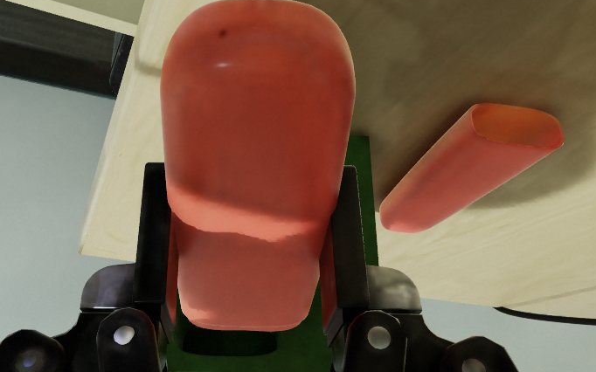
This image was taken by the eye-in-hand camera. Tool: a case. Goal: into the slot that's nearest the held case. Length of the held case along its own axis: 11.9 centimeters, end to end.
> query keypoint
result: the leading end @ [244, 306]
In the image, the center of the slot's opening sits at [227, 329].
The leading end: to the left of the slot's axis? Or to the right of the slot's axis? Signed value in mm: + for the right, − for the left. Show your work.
Leading end at [244, 306], slot at [227, 329]
Gap along the axis ≈ 30.3 mm
Pushed straight in, it lands at [244, 326]
Its miss has a component of 17.7 px to the right
Scale that way ≈ 2.53 px/mm
Offset = 17.7 / 2.53 = 7.0 mm
Final answer: 7.0
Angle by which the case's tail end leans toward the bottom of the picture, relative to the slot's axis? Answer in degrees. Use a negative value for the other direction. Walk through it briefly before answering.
Leading end at [244, 306]
50 mm back along its center line: [249, 231]
If it were straight, that would be at [244, 258]
The difference has a component of 27.5 px toward the top of the picture
At about 3.54 px/mm, that's 27.5 / 3.54 = 7.8 mm
Its tail end leans asin(7.8 / 50) = 9° that way, so its leading end points toward the bottom of the picture
Final answer: -9
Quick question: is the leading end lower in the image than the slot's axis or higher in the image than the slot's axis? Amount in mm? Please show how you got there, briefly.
Leading end at [244, 306], slot at [227, 329]
Gap along the axis ≈ 30.3 mm
Pushed straight in, it lands at [244, 326]
Its miss has a component of 3.8 px toward the top of the picture
Scale that way ≈ 2.52 px/mm
Offset = 3.8 / 2.52 = 1.5 mm
Final answer: Higher, 1.5 mm
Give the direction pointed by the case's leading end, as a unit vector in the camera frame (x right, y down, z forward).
[-0.01, 0.53, 0.85]
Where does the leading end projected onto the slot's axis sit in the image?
[224, 311]
